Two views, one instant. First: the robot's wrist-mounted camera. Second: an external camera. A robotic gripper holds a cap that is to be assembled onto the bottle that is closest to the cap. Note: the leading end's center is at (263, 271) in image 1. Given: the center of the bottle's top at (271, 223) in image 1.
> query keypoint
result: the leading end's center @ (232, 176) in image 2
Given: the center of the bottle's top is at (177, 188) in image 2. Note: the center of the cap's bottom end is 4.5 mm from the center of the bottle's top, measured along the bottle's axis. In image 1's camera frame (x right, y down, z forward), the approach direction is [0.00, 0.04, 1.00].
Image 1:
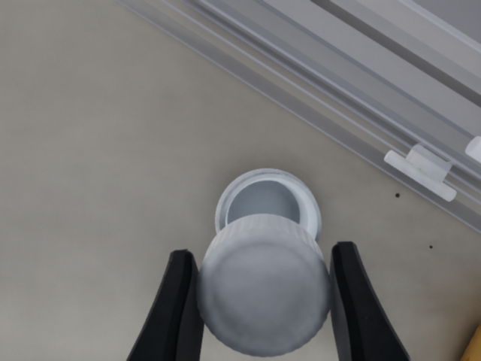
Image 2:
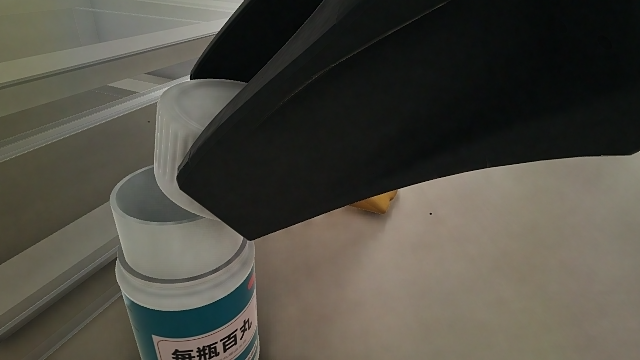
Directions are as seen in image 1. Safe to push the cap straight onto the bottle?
Not yet. Tilt the cap's back end 3.4 deg right and 11.9 deg up in the image, pivoting on its leading end. Shift the cap 3 mm right and 14 mm up in the image. Then slide it straight on.
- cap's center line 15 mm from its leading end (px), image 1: (263, 291)
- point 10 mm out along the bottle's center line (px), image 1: (273, 225)
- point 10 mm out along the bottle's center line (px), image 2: (171, 152)
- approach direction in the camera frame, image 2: [-0.05, 0.86, 0.51]
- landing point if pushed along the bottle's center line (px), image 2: (233, 191)
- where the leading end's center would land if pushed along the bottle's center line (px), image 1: (263, 269)
